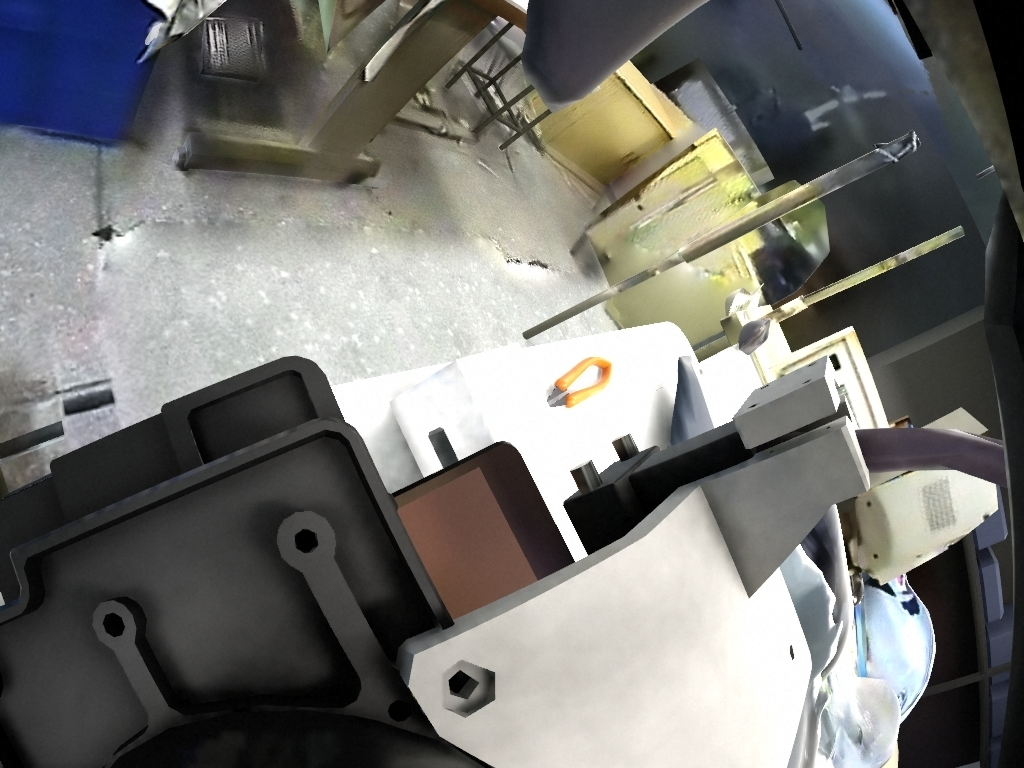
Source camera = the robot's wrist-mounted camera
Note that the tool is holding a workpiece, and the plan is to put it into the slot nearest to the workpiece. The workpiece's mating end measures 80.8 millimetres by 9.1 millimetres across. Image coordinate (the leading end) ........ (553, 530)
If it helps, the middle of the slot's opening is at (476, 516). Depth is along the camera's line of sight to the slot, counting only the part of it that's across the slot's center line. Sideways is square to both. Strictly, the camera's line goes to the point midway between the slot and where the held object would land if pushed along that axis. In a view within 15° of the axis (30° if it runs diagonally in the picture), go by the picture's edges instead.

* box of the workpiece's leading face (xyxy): [503, 442, 602, 610]
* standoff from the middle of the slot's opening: 1.4 mm
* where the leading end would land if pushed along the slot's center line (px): (555, 529)
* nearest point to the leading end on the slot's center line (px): (474, 517)

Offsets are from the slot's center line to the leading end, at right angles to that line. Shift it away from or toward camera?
Away

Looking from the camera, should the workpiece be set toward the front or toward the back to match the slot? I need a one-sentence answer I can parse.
It should be set toward the back.

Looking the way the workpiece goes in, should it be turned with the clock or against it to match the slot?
With it

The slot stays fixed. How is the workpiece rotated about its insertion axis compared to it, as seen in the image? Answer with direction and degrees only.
counterclockwise 2 degrees

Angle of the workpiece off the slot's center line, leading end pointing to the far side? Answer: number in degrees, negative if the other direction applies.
-8

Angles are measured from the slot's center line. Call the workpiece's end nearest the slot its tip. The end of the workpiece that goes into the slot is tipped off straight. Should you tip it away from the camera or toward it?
away
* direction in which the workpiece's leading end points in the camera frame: [0.64, -0.25, 0.72]

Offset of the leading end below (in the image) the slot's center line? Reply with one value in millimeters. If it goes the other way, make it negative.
23.8

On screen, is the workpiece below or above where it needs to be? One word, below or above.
below
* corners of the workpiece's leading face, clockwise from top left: (503, 449), (517, 442), (602, 608), (586, 610)
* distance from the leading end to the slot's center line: 38.2 mm
